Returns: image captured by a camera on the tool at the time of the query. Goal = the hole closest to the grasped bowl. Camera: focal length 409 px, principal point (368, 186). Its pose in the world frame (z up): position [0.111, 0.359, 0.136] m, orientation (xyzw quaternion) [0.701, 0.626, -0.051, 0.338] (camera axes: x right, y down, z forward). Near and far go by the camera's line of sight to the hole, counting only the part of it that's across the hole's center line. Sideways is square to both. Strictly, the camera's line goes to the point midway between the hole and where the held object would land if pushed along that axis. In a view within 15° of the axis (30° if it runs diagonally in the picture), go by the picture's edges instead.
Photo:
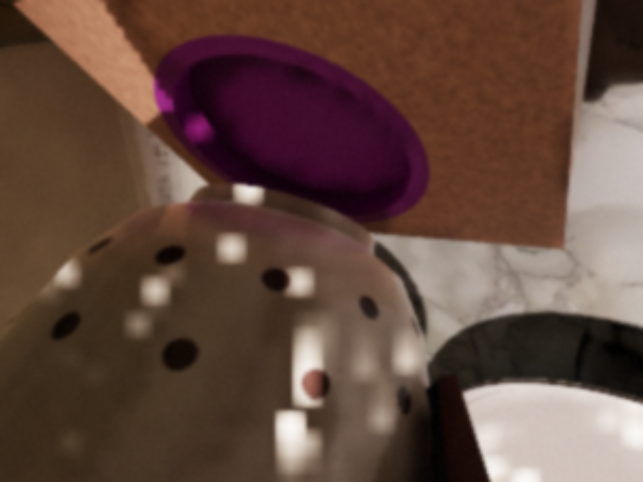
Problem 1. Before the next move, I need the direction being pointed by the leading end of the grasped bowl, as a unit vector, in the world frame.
[-0.63, -0.05, -0.77]

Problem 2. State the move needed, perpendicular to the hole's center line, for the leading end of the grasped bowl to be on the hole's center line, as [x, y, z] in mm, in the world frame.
[-6.6, -1.5, 4.1]

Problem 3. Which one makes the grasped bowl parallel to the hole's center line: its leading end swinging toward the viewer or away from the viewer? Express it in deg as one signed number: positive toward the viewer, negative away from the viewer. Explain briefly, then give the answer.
If it were straight, the grasped bowl would be seen about 68° from end-on
It's seen about 75° from end-on
Its rear end leans 75 - 68 = 7° away from the viewer, so its leading end points toward the viewer
Answer: -7

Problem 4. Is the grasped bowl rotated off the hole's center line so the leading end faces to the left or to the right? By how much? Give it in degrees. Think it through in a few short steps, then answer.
Leading end at (285, 224)
50 mm back along its center line: (228, 410)
If it were straight, that would be at (209, 407)
The difference has a component of 19.1 px to the right
At about 4.15 px/mm, that's 19.1 / 4.15 = 4.6 mm
Its rear end leans asin(4.6 / 50) = 5° that way, so its leading end points to the left
Answer: 5 deg left

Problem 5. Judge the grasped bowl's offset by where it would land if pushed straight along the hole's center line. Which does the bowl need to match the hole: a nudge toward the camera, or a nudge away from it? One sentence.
It needs a nudge toward the camera.

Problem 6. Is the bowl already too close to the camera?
No

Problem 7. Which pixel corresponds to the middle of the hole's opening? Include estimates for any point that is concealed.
(291, 153)

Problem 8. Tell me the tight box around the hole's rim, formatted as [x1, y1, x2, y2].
[172, 54, 410, 215]

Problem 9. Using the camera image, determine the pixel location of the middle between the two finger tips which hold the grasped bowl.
(422, 436)

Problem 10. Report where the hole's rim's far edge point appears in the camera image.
(274, 199)

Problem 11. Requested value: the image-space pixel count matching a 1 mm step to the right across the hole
3.2

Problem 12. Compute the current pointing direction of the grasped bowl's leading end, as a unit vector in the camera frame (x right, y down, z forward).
[0.21, -0.89, 0.40]

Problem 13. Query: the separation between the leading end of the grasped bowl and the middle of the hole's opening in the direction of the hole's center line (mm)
21.2

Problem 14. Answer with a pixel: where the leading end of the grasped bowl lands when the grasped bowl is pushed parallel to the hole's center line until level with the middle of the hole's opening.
(308, 167)

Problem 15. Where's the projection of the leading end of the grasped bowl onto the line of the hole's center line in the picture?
(265, 210)
